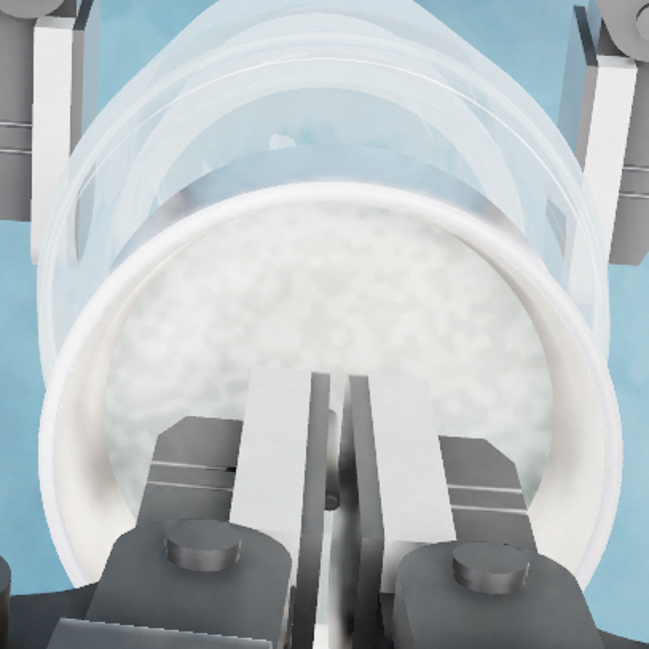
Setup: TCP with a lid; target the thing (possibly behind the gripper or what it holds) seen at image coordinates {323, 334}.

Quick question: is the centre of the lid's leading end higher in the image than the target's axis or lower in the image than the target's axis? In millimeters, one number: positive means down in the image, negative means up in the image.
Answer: 0
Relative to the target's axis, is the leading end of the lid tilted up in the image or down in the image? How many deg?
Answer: Up, 8°
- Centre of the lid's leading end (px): [327, 383]
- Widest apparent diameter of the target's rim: 505 px
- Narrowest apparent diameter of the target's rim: 488 px
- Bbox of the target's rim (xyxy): [70, 82, 576, 578]
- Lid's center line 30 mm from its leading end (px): [330, 503]
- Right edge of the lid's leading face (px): [575, 385]
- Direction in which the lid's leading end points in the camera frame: [0.03, -0.29, 0.96]
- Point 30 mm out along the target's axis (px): [326, 391]
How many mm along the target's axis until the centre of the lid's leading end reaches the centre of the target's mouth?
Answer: Hard to tell when looking along the axis: roughly 13 to 38 mm. A side view would settle it.
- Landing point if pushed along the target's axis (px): [324, 337]
